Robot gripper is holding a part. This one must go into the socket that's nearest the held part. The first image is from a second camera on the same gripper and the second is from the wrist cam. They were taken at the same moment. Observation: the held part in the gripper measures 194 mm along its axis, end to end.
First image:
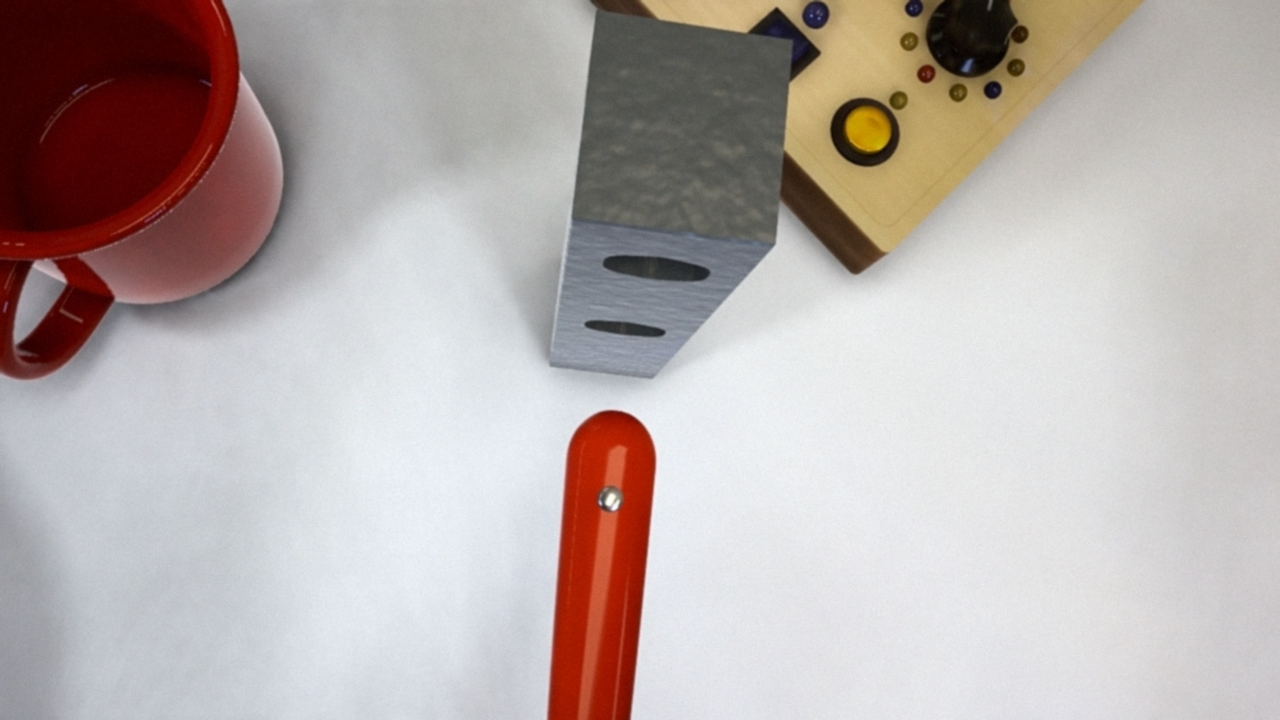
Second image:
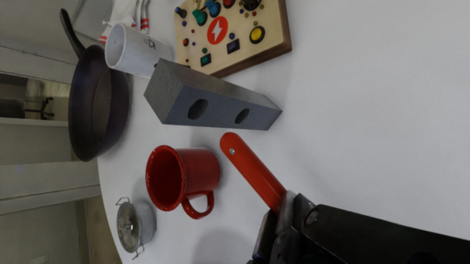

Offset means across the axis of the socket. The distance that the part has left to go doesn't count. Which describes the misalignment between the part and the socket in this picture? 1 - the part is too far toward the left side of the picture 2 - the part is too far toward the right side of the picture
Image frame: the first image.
1
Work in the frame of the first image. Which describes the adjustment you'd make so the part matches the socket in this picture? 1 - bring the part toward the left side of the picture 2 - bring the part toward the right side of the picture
2
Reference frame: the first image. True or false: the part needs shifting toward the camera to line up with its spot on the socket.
True
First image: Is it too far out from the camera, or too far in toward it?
Too far out from the camera, 12 mm.
